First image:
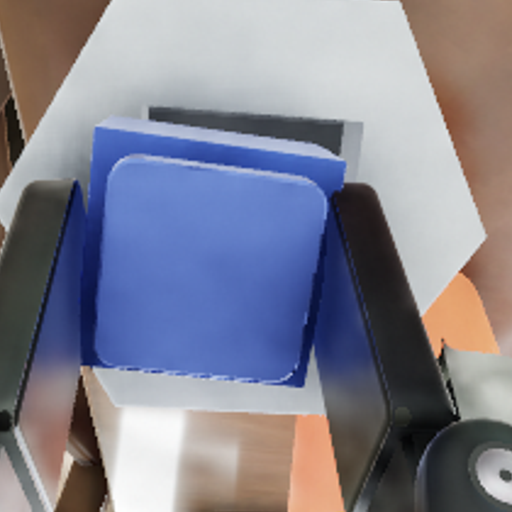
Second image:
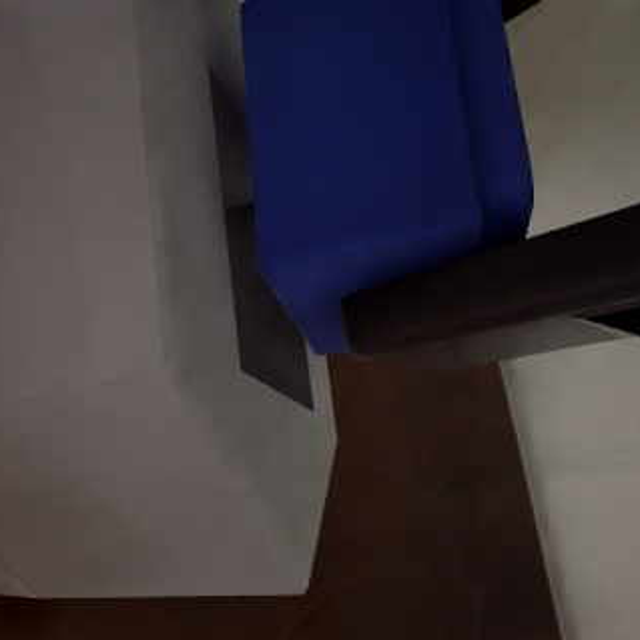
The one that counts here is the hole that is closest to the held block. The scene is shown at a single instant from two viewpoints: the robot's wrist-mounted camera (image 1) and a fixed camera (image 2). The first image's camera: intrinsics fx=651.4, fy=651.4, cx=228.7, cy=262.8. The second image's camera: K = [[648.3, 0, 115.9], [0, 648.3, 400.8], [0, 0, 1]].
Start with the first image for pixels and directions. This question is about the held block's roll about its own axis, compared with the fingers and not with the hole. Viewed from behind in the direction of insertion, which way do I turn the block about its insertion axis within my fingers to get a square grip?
Anticlockwise
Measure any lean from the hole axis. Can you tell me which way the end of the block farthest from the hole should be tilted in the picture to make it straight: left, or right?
Left
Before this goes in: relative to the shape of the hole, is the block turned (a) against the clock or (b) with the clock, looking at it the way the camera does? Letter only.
b
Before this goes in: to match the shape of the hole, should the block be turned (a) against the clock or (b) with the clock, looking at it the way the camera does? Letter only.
a
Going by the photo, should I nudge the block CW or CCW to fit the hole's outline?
Nudge it 4° CCW.
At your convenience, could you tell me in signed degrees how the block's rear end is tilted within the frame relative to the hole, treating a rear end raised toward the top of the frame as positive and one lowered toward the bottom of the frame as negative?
+2°
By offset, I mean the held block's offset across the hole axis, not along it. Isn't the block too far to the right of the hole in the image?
No
